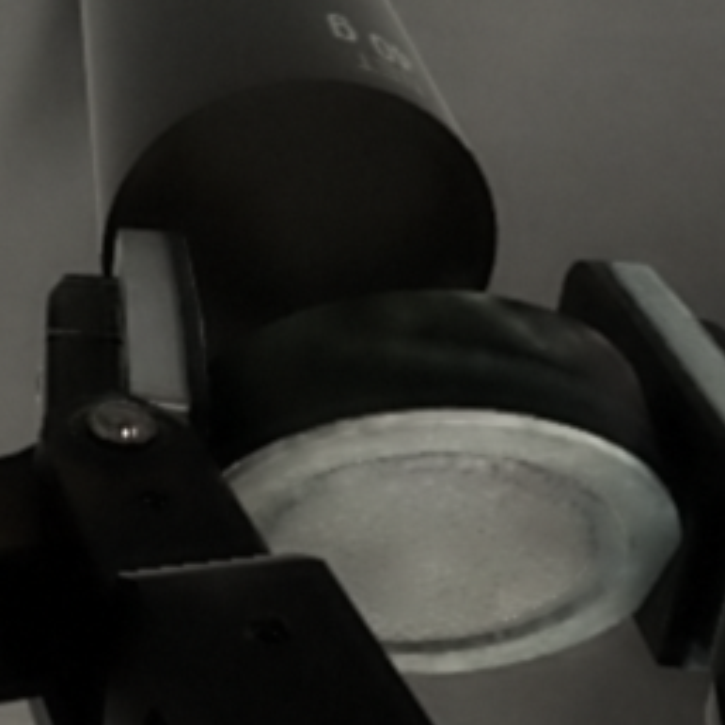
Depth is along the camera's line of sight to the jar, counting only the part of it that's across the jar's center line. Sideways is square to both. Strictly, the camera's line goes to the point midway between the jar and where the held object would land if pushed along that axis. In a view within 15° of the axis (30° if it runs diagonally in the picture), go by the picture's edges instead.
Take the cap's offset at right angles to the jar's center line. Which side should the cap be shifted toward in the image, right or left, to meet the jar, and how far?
Left, 4.3 mm

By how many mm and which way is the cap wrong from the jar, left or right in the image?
4.3 mm right

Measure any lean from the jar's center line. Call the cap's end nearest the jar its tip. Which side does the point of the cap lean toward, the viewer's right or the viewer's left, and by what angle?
The viewer's right, 7°

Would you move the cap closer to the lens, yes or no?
Yes

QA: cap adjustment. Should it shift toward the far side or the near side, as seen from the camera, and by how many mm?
Near side, 5.1 mm

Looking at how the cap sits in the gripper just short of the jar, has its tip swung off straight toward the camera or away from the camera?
Its tip has swung 17° toward the camera.

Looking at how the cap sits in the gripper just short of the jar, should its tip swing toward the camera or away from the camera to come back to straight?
Its tip should swing 17° away from the camera.
